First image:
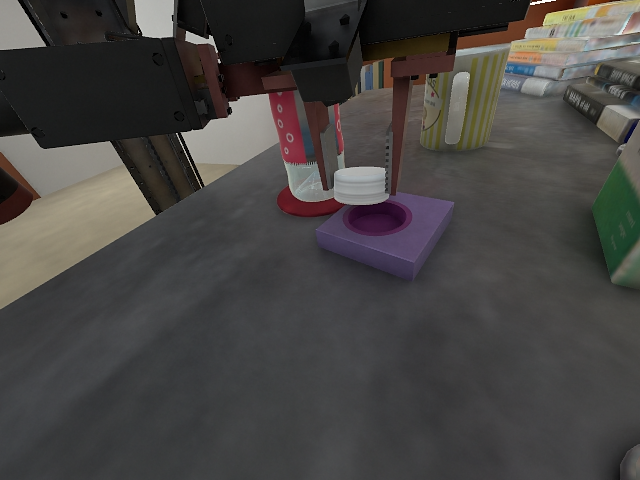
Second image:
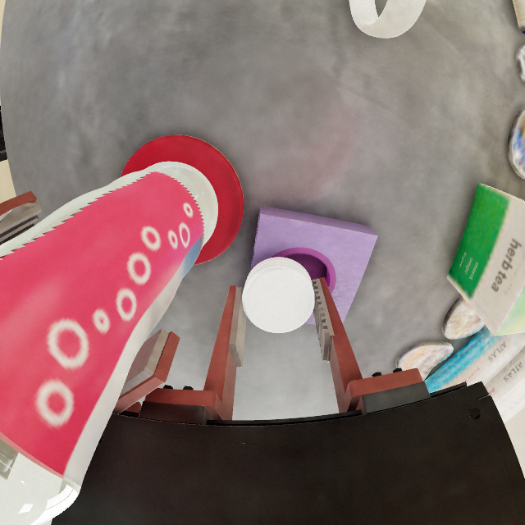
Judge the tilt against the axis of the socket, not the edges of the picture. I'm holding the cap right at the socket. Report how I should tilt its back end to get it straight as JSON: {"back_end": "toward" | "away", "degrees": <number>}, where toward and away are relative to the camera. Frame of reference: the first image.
{"back_end": "toward", "degrees": 12}
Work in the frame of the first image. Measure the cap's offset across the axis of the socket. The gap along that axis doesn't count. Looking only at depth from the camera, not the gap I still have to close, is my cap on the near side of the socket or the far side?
It's on the far side.
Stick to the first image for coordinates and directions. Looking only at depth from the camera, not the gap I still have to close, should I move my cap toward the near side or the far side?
Toward the near side.
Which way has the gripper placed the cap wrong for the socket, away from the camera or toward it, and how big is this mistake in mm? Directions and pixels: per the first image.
Away from the camera, 8 mm.
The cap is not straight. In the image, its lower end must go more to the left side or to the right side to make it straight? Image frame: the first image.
right
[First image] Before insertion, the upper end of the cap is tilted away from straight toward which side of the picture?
Right
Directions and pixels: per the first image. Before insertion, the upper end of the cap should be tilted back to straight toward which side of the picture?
Left
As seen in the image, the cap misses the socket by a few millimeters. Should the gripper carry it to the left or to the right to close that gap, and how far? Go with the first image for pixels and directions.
To the right, 11 mm
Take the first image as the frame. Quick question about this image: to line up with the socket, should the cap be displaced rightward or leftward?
It should be displaced rightward.
